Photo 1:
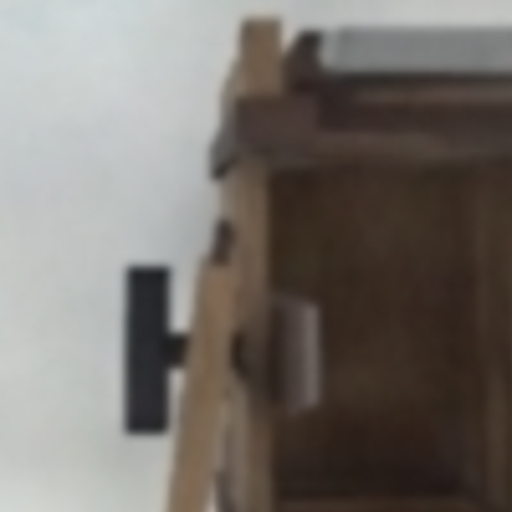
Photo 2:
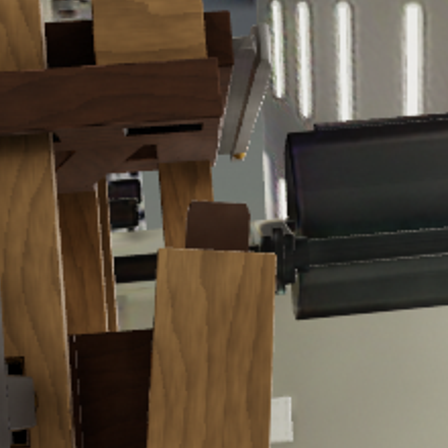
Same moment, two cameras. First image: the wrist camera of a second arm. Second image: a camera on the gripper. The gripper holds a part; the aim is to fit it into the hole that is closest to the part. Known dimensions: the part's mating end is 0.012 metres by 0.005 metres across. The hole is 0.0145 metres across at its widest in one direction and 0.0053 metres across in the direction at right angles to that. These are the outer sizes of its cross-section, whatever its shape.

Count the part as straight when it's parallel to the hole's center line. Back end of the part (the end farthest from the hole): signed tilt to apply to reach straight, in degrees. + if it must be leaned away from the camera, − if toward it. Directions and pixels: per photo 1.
-6.9°

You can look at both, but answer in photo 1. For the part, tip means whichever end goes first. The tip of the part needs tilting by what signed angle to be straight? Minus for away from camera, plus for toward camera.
-6.9°

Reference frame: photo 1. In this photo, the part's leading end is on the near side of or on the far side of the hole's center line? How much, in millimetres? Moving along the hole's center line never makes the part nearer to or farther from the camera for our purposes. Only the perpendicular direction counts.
Near side, 10.1 mm

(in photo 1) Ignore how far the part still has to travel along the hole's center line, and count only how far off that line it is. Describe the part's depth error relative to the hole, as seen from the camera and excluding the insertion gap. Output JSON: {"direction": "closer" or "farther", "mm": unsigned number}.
{"direction": "closer", "mm": 10.1}

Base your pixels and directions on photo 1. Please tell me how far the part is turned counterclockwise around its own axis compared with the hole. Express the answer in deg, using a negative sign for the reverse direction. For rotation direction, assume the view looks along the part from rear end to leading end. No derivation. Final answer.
0.7

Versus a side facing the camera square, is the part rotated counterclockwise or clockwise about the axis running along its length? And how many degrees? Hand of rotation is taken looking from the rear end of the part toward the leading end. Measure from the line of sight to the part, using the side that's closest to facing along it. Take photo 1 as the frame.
Hard to tell from this view: somewhere between 30.0° clockwise and 17.0° counterclockwise. A closer look or another angle would help.

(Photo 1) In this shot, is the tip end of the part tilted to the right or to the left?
It's tilted to the right.

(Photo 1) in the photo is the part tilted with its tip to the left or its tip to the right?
right

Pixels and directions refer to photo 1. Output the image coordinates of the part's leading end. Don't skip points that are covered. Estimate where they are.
[224, 220]

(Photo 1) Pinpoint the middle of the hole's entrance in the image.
[261, 149]

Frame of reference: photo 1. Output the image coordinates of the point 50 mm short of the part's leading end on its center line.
[198, 423]

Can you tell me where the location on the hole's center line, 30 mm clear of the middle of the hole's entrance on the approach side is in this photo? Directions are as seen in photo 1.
[262, 271]

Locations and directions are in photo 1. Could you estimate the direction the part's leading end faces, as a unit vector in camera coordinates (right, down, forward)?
[0.13, -0.98, -0.13]

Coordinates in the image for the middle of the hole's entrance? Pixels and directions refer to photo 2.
[163, 129]

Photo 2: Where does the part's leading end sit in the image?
[218, 204]

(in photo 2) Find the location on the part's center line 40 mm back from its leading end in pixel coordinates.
[209, 413]

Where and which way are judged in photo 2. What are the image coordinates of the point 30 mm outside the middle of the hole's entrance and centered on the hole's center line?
[175, 277]

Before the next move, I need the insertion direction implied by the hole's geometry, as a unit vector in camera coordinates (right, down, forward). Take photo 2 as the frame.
[-0.08, -1.00, 0.05]

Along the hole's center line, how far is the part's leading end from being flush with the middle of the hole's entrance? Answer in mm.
17.5 mm

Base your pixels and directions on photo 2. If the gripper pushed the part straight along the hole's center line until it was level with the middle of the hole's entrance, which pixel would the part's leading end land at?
[211, 114]

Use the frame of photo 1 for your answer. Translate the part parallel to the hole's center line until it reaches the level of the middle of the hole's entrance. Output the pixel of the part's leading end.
[223, 146]
